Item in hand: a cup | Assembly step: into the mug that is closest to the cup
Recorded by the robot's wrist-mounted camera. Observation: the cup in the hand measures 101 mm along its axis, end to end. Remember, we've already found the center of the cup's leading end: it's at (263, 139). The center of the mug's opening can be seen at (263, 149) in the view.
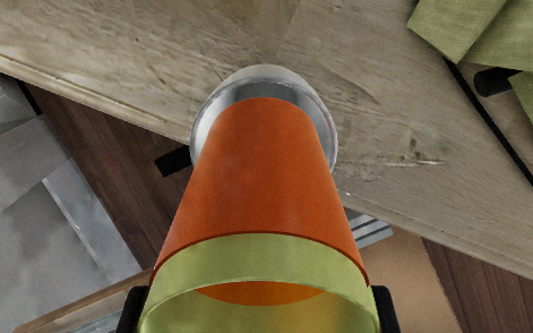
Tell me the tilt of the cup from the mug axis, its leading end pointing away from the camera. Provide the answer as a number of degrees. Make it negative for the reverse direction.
-19
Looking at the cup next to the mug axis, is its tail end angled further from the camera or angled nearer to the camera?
Further
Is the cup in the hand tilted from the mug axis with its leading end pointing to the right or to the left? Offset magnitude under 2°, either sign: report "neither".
neither
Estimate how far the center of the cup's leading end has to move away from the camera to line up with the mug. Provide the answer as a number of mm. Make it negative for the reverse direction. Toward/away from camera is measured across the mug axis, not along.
14.9
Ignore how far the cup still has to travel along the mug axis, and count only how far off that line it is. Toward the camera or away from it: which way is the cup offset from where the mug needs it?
Toward
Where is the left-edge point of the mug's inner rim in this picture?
(193, 146)
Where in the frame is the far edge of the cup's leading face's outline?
(261, 176)
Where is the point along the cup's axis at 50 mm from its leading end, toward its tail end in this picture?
(261, 213)
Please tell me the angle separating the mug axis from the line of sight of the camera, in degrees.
23°
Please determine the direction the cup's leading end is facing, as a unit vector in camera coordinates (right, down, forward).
[-0.01, -0.57, 0.82]
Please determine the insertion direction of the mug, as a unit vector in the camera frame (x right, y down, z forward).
[0.00, -0.27, 0.96]
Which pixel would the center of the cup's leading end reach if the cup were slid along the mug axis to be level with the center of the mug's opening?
(263, 126)
